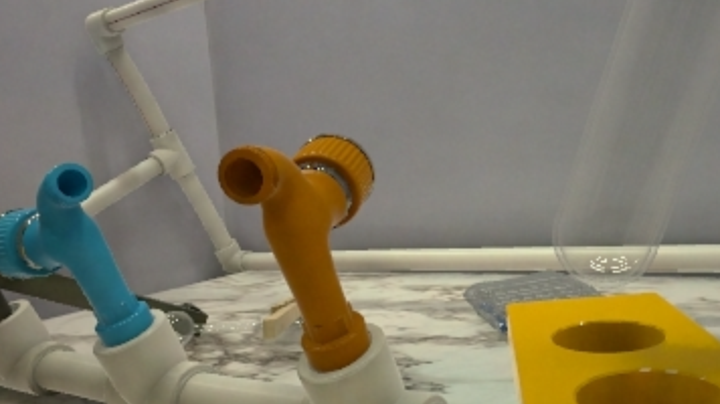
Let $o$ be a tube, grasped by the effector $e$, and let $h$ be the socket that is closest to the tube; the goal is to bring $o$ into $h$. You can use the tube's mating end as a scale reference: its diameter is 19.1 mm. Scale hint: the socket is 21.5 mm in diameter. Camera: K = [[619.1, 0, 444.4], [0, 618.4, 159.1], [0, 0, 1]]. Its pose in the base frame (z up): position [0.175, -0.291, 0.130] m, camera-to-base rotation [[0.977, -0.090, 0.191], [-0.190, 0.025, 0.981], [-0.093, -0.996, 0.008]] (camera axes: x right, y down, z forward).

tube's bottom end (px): (588, 281)
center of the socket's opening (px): (607, 335)
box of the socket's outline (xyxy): [552, 320, 665, 352]
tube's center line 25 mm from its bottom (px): (631, 161)
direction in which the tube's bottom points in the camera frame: [-0.26, 0.93, 0.26]
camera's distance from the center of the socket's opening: 13.4 cm
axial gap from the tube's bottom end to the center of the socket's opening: 12.3 mm
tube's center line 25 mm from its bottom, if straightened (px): (575, 152)
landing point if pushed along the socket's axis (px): (594, 344)
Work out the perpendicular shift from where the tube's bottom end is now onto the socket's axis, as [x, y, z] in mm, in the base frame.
[4.8, 4.1, 0.0]
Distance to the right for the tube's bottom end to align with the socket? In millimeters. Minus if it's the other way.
2.7
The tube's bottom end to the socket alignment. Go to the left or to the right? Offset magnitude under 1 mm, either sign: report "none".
right
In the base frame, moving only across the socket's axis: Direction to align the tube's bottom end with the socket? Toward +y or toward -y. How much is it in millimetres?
4.1 mm +y
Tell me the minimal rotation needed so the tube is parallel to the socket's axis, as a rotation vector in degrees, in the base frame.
[-19, -17, 0]
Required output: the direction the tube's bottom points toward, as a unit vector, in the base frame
[-0.28, 0.33, -0.90]
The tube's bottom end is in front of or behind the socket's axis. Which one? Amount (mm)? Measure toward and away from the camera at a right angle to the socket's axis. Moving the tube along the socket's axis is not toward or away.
5.7 mm in front
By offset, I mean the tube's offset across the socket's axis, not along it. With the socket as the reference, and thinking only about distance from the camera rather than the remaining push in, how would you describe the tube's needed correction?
Further from the camera
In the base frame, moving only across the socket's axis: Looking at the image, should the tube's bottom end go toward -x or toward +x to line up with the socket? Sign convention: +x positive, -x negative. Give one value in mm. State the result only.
4.8
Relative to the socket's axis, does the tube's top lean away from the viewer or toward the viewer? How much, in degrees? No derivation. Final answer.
12° toward
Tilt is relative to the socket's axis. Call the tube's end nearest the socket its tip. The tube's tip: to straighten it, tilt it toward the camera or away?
Toward, by 12°.
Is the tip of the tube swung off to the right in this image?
No.
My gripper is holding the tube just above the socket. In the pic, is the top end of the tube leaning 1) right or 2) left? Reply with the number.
1
